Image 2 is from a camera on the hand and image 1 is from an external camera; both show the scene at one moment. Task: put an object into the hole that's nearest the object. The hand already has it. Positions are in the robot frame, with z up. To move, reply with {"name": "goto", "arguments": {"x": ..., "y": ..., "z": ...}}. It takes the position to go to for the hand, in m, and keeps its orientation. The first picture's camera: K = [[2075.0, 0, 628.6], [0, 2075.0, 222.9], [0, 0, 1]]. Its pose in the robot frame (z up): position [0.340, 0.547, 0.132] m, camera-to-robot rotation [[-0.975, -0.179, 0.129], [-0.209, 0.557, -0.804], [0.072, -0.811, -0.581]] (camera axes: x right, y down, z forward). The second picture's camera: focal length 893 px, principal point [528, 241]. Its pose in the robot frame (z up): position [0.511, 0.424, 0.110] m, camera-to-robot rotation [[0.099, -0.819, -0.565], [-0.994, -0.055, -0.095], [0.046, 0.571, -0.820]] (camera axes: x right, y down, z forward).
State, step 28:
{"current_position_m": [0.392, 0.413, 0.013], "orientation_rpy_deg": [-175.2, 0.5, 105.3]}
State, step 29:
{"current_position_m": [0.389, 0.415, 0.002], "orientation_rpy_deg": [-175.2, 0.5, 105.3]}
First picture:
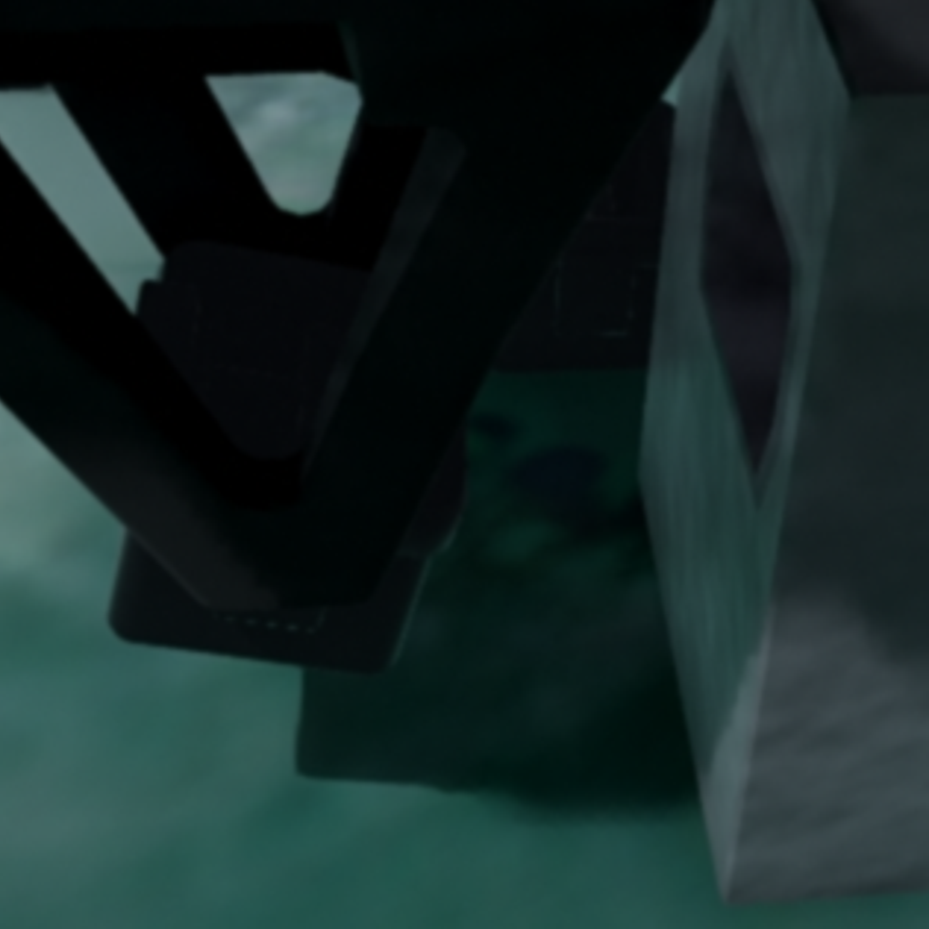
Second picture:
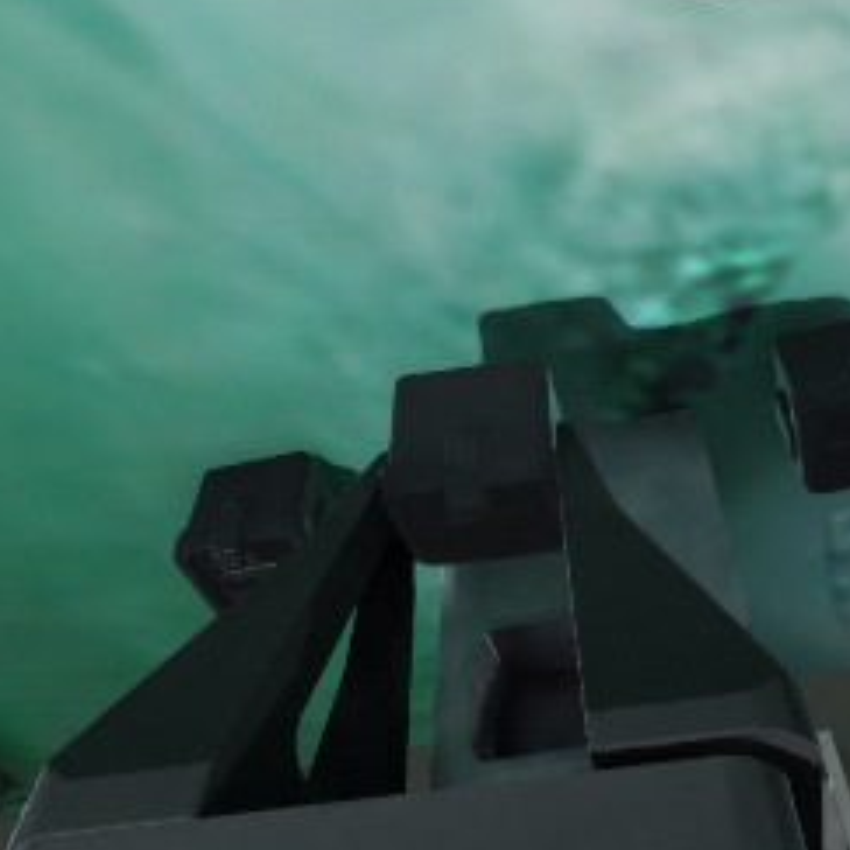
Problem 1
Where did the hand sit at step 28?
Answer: [0.392, 0.413, 0.013]

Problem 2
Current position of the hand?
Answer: [0.389, 0.415, 0.002]

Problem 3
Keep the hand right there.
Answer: {"name": "goto", "arguments": {"x": 0.389, "y": 0.415, "z": 0.002}}

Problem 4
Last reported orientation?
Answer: [-175.2, 0.5, 105.3]
